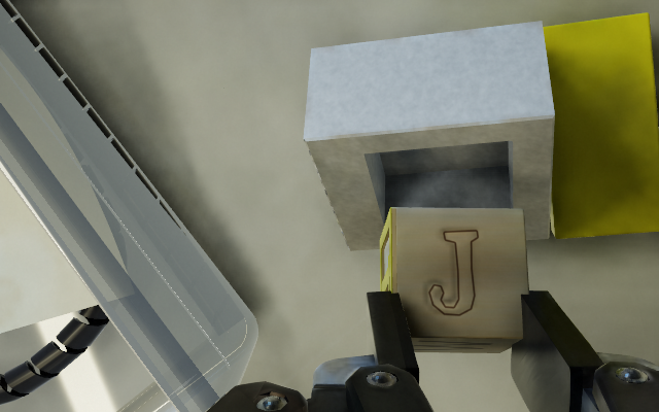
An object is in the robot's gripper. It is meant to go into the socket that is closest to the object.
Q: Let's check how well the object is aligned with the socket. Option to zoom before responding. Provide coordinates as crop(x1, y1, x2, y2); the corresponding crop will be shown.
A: crop(339, 92, 659, 412)
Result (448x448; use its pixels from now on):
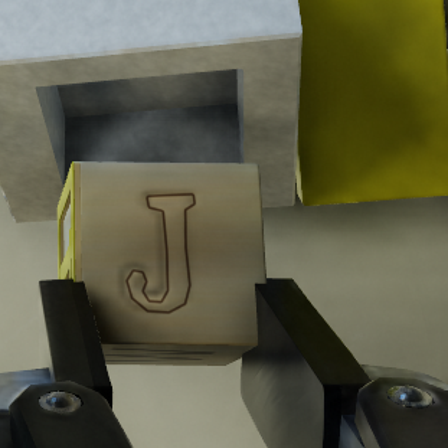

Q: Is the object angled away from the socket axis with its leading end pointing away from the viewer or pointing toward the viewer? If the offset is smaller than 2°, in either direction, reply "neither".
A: toward

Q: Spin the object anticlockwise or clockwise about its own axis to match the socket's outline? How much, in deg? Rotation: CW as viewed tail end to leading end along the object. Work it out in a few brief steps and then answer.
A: Across its leading end, its midline runs from [63, 185] to [238, 187]
Matched to the socket, that would run from [64, 190] to [240, 181]
So it's rolled about 13° clockwise
Final answer: 13° anticlockwise

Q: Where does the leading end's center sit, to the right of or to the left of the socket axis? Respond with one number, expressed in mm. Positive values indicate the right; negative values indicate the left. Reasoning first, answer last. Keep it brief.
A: Leading end at [150, 186], socket at [145, 134]
Gap along the axis ≈ 12.9 mm
Pushed straight in, it lands at [148, 124]
Its miss has a component of 3.7 px to the right
Scale that way ≈ 5.57 px/mm
Offset = 3.7 / 5.57 = 0.7 mm
Final answer: 0.7

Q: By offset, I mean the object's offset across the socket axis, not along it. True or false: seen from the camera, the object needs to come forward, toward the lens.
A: False
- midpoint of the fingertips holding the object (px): [161, 337]
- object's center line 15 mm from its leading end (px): [154, 271]
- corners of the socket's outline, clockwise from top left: [32, 87], [243, 68], [246, 176], [64, 189]
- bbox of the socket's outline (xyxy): [32, 68, 246, 189]
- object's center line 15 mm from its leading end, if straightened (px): [153, 264]
